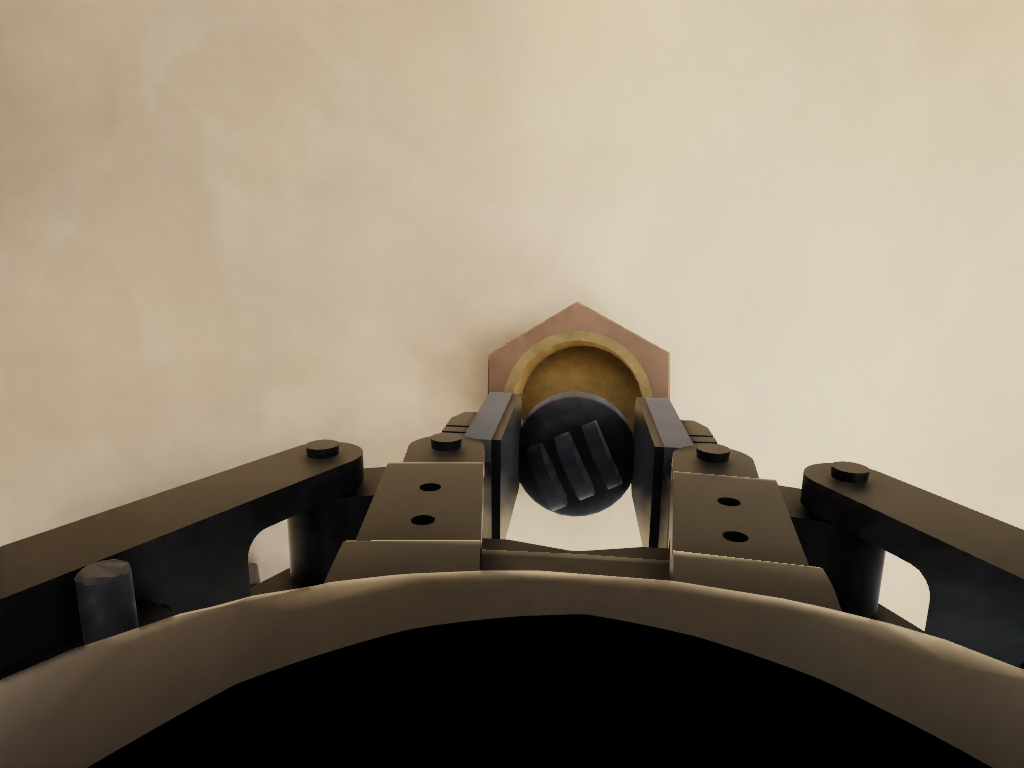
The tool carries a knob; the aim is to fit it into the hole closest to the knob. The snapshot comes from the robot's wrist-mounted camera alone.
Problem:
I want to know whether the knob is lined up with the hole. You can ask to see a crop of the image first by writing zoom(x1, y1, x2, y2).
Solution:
zoom(390, 200, 800, 610)
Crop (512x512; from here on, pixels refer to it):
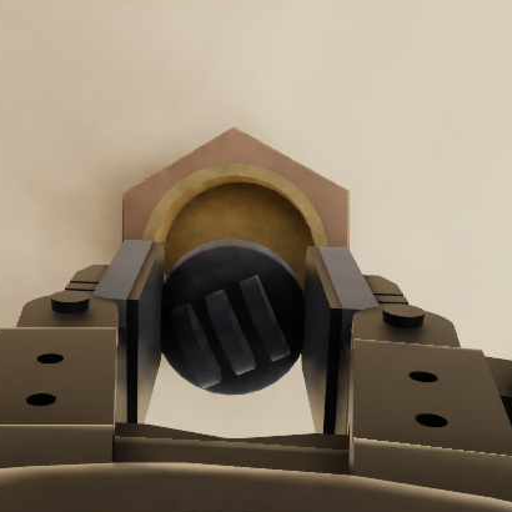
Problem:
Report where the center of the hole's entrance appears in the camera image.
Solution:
[232, 256]
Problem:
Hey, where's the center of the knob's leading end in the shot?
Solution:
[231, 310]
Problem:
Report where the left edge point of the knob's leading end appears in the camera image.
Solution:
[157, 311]
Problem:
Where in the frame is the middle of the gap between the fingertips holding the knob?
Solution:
[233, 311]
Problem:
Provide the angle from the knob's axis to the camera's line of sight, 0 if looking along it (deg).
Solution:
15
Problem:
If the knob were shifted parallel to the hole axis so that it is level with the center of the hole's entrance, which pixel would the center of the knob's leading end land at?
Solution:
[233, 309]
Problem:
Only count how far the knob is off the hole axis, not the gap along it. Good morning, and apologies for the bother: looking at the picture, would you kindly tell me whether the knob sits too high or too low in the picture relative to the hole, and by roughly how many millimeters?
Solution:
Too low, by 9.8 mm
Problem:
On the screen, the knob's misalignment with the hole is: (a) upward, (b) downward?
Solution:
(b) downward
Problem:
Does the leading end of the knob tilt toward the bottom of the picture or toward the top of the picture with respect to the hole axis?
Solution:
Up
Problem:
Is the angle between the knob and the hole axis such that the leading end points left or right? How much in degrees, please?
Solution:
5° left
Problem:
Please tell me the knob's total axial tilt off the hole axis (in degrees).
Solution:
13
